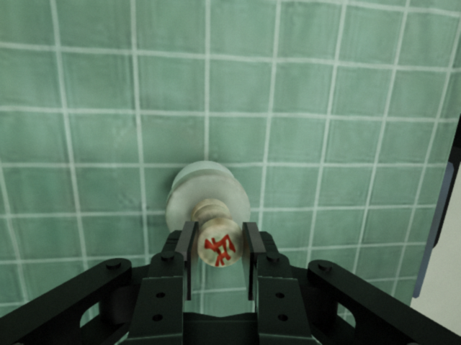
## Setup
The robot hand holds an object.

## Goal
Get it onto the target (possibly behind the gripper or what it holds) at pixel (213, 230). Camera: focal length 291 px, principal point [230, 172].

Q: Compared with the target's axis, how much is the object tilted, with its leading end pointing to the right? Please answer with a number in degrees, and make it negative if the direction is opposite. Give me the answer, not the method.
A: +7
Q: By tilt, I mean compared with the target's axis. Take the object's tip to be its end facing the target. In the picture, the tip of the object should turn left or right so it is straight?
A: left
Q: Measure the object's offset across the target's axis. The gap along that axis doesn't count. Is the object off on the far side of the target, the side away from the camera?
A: No
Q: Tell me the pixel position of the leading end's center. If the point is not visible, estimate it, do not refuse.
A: [220, 237]
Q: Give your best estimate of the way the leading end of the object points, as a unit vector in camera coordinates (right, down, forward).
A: [-0.03, -0.30, 0.95]
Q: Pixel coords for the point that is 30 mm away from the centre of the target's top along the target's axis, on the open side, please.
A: [219, 260]
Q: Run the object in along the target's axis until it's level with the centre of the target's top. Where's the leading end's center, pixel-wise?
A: [218, 227]
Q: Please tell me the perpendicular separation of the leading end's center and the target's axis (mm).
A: 3.1
